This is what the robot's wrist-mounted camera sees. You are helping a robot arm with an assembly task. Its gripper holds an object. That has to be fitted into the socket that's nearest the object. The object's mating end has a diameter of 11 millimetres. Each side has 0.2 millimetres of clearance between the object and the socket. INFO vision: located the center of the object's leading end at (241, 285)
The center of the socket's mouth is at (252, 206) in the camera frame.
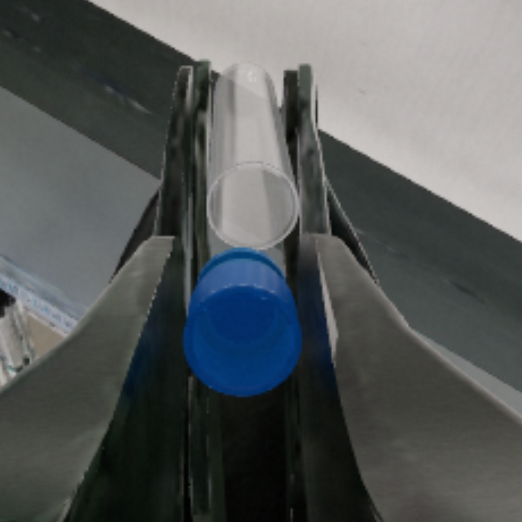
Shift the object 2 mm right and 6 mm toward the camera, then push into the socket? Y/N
Yes. It's already straight, so go ahead.
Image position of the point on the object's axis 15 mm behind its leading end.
(242, 335)
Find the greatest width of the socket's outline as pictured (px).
87 px
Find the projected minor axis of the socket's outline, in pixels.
83 px
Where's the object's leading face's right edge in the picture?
(286, 283)
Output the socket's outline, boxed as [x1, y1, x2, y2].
[209, 164, 296, 247]
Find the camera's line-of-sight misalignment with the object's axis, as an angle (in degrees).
21 degrees
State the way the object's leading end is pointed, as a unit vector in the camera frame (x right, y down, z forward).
[-0.01, -0.24, 0.97]
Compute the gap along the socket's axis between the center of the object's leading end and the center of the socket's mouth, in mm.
11 mm
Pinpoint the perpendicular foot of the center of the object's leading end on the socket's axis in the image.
(255, 235)
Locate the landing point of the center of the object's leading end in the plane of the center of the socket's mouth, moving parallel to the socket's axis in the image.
(240, 253)
